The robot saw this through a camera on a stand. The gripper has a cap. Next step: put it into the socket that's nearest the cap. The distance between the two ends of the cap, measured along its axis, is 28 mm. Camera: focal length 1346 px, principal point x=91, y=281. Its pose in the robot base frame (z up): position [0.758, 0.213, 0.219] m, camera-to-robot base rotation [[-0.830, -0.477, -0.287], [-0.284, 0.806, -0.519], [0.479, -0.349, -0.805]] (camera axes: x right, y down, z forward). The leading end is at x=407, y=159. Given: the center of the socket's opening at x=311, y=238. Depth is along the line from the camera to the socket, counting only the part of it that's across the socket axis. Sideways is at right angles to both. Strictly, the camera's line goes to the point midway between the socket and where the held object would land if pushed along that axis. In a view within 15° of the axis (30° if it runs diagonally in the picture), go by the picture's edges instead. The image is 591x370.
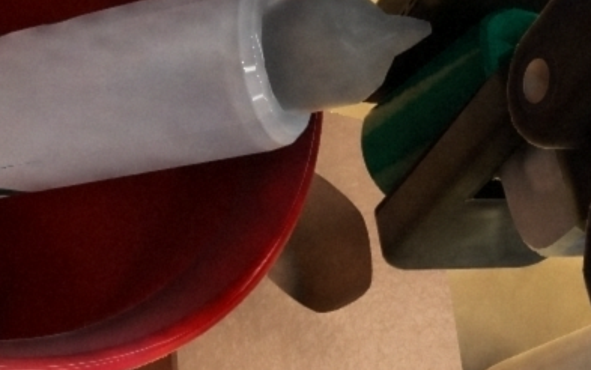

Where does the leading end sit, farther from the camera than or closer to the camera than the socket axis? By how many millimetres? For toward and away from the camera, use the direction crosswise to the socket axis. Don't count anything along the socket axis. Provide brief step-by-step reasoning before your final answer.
Leading end at x=407, y=159, socket at x=311, y=238
Gap along the axis ≈ 29.0 mm
Pushed straight in, it lands at x=271, y=245
Its miss has a component of 37.2 px closer to the camera
Scale that way ≈ 5.01 px/mm
Offset = 37.2 / 5.01 = 7.4 mm
Answer: 7.4 mm closer

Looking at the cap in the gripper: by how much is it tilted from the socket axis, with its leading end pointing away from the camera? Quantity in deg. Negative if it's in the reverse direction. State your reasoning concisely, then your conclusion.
If it were straight, the cap would be seen about 50° from end-on
It's seen about 51° from end-on
Its tail end leans 51 - 50 = 1° farther from the camera, so its leading end points closer to the camera
Answer: -1

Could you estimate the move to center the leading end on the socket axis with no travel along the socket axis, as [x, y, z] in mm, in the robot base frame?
[-6.0, -4.9, 0.0]

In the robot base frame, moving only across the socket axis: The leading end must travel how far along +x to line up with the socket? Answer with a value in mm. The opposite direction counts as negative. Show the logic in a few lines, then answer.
Move down in the image ≈ 2.2 mm, along [-0.83, 0.56, 0.00]
Move farther from the camera ≈ 7.4 mm, along [-0.56, -0.83, 0.00]
x: 2.2 × -0.83 + 7.4 × -0.56 = -6.0 mm
Answer: -6.0

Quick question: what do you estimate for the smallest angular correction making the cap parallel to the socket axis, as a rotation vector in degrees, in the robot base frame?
[0, 1, 0]
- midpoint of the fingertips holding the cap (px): x=439, y=161
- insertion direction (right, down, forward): [-0.48, 0.35, 0.81]
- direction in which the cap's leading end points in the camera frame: [-0.50, 0.34, 0.80]
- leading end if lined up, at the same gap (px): x=448, y=153
